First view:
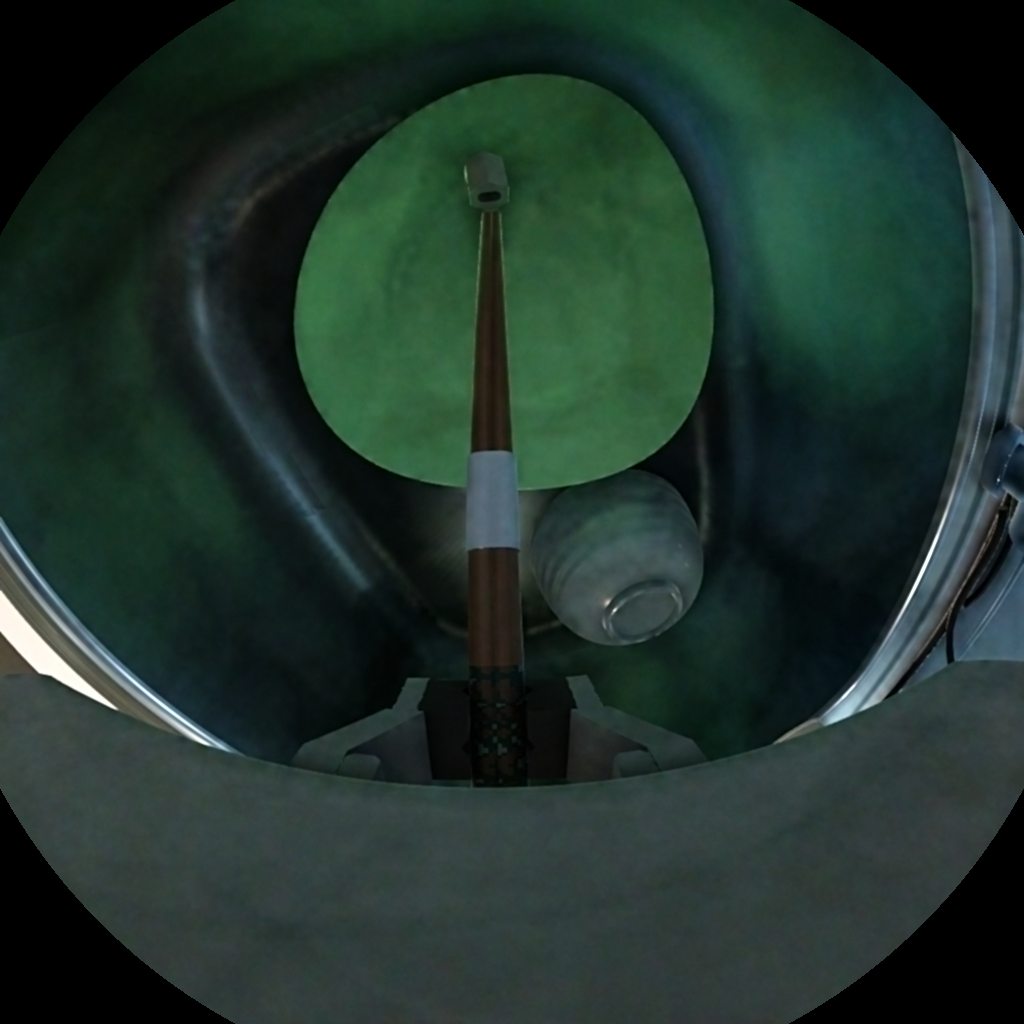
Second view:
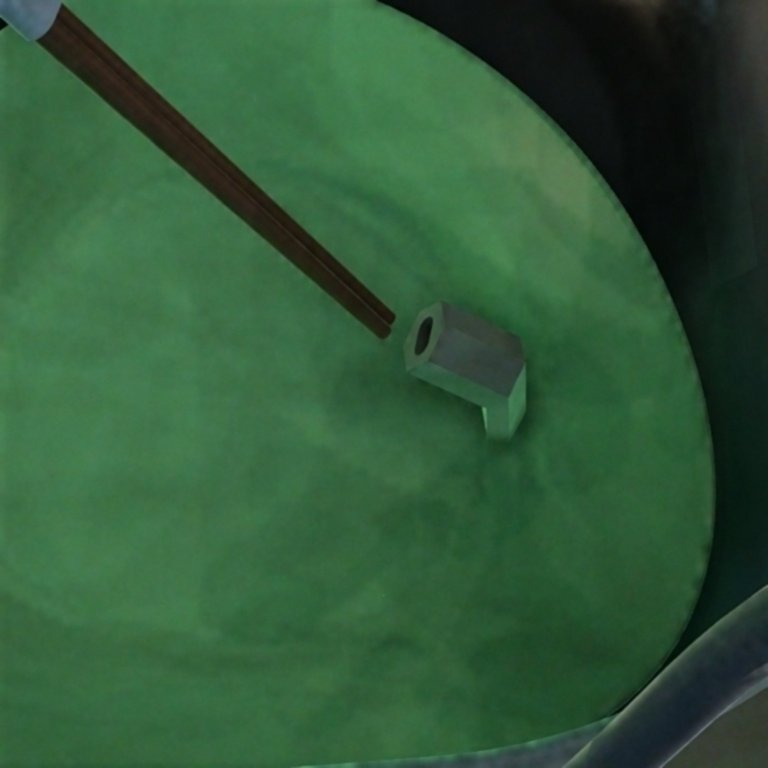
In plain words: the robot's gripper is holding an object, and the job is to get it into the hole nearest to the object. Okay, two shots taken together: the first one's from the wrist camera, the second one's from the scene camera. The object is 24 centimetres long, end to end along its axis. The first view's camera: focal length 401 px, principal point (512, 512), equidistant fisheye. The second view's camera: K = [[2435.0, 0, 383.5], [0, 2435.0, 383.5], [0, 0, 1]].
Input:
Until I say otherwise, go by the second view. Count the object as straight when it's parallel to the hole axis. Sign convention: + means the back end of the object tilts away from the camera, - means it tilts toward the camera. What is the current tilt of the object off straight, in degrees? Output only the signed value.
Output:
-14
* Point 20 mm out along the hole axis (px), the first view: (494, 228)
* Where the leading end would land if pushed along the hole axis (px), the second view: (415, 339)
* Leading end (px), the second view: (388, 327)
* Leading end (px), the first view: (491, 214)
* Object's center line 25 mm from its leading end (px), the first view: (491, 243)
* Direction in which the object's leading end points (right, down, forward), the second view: [0.60, 0.53, 0.60]
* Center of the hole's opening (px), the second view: (423, 335)
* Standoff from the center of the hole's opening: 7.8 mm
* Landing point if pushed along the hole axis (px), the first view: (489, 202)
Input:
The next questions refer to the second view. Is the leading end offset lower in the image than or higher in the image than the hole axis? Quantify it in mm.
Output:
1.6 mm lower
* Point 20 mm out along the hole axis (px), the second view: (352, 302)
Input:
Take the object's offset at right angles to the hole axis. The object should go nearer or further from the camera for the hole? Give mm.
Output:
Nearer, 3.4 mm.
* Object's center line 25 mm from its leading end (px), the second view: (322, 268)
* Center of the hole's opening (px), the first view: (489, 196)
